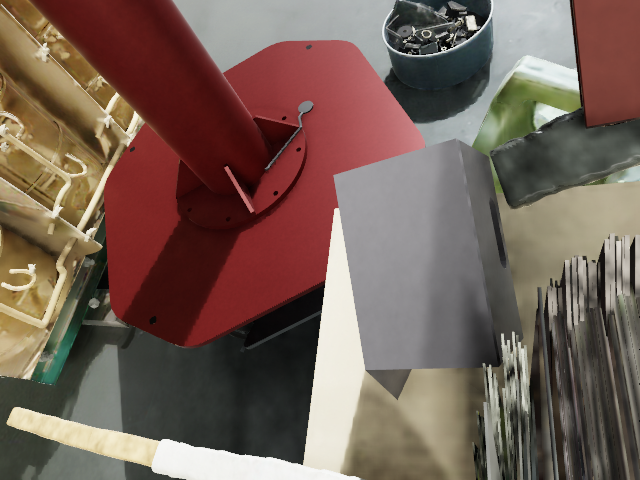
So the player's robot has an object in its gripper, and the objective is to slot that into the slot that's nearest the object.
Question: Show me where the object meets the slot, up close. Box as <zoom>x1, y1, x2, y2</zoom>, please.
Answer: <zoom>380, 40, 640, 300</zoom>
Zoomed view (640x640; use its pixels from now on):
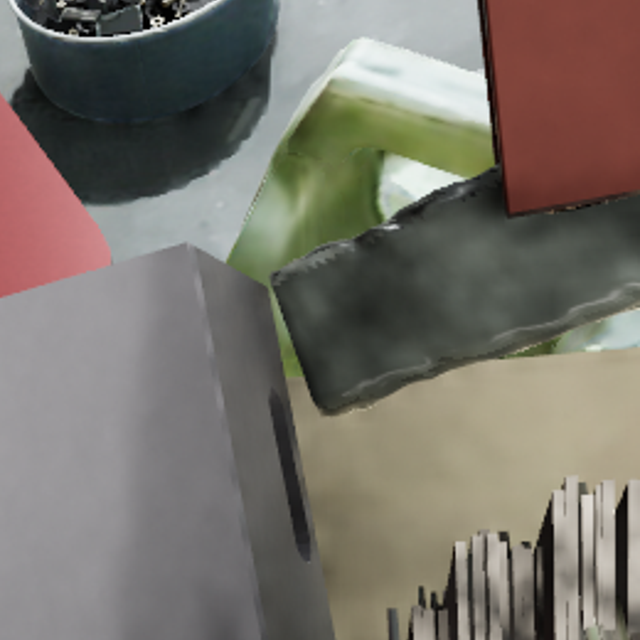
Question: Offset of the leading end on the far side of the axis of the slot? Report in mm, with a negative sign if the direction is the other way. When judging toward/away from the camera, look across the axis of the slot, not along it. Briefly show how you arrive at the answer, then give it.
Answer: Leading end at (292, 347), slot at (290, 474)
Gap along the axis ≈ 3.2 mm
Pushed straight in, it lands at (267, 353)
Its miss has a component of 2.9 px further from the camera
Scale that way ≈ 1.6 px/mm
Offset = 2.9 / 1.6 = 1.8 mm
Answer: 1.8
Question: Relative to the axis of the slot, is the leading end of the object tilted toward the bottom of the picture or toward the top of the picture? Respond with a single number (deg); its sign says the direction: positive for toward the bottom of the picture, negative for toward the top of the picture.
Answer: 9
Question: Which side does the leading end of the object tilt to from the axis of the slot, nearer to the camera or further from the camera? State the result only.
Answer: Nearer
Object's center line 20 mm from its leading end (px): (450, 285)
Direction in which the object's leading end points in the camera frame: [-0.82, 0.34, 0.47]
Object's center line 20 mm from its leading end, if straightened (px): (457, 308)
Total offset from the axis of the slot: 16.8 mm
